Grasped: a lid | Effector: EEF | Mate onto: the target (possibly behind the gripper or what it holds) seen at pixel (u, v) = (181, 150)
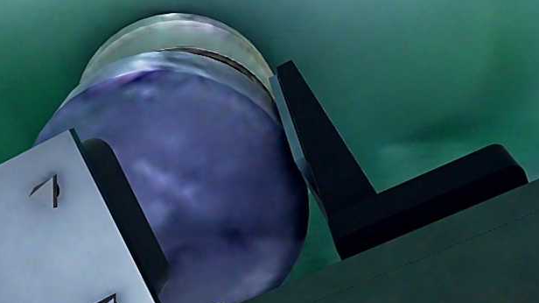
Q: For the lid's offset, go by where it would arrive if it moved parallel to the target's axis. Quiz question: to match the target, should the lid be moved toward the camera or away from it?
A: Away from it
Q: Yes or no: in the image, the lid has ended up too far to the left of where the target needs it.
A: Yes
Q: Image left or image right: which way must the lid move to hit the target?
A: Image right
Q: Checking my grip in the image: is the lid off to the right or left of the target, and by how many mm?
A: Left, 3.8 mm
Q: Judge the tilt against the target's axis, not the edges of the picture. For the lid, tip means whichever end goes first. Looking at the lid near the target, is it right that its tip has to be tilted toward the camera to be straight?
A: Yes
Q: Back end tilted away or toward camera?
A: toward
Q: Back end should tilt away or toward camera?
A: away
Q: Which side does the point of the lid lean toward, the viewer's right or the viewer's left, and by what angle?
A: The viewer's right, 6.0°
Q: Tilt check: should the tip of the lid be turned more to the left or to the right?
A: left
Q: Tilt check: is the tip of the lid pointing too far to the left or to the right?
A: right
